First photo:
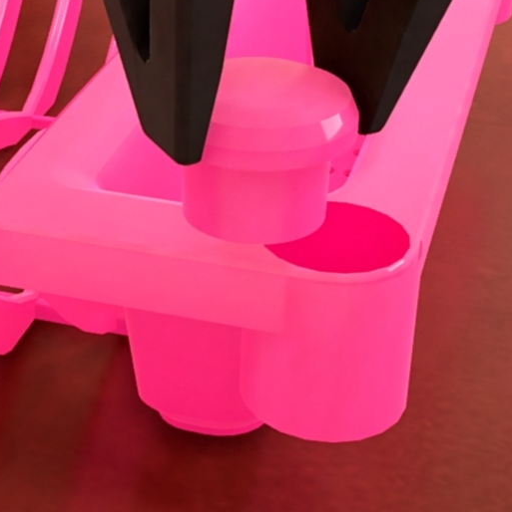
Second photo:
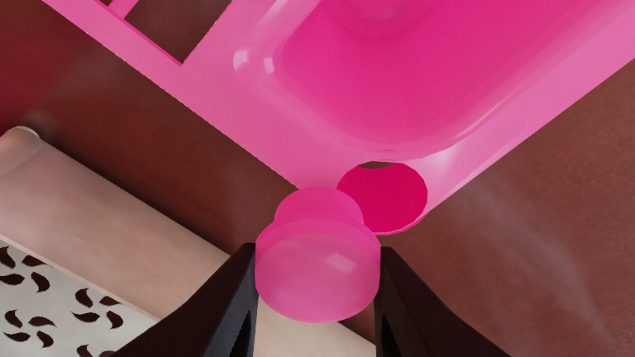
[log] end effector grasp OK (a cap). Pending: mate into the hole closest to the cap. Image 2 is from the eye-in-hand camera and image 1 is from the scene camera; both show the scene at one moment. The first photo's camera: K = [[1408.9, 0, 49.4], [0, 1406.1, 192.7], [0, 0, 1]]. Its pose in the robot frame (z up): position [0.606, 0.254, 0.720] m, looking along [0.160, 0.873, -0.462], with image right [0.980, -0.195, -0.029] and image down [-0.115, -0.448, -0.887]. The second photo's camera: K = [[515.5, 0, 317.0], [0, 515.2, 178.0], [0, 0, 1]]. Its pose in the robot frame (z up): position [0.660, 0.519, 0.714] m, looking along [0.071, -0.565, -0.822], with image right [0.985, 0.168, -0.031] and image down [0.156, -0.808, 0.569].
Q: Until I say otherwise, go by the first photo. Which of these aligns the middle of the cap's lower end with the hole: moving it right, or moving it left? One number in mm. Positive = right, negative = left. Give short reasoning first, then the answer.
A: Leading end at [253, 210], hole at [333, 236]
Gap along the axis ≈ 9.0 mm
Pushed straight in, it lands at [251, 260]
Its miss has a component of 81.1 px left
Scale that way ≈ 6.33 px/mm
Offset = 81.1 / 6.33 = 12.8 mm
=> 12.8
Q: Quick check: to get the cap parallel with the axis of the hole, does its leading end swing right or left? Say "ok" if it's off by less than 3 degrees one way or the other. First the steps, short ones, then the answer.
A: Leading end at [253, 210]
20 mm back along its center line: [258, 91]
If it were straight, that would be at [258, 92]
The difference has a component of 0.5 px right
At about 6.79 px/mm, that's 0.5 / 6.79 = 0.1 mm
Its back end leans asin(0.1 / 20) = 0° that way
=> ok
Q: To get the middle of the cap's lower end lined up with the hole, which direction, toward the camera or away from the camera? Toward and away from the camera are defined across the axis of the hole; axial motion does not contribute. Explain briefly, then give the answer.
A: The first photo: leading end at [253, 210], hole at [333, 236]
The second photo: leading end at [318, 222], hole at [380, 197]
Let g be the gap along the axis, d the offset away from the first photo's camera, and s the offset to the right in the first photo
s ≈ -12.8 mm
In the first photo it looks 3.1 mm out along the axis: 0.87 g + 0.48 d + 0.02 s = 3.1
In the second photo it looks 4.5 mm out along the axis: 0.6 g - 0.61 d + 0.52 s = 4.5
Solving: g = 9.0 mm, d = -9.4 mm
=> Away
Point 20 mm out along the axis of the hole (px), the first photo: [342, 124]
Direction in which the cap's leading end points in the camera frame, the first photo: [0.02, 0.89, 0.45]
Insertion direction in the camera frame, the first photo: [0.03, 0.89, 0.46]
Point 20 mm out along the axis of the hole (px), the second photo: [387, 250]
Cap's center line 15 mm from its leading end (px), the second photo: [317, 265]
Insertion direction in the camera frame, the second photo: [0.03, -0.57, 0.82]
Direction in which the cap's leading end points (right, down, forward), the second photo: [0.02, -0.56, 0.83]
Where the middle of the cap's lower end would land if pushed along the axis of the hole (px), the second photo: [319, 200]
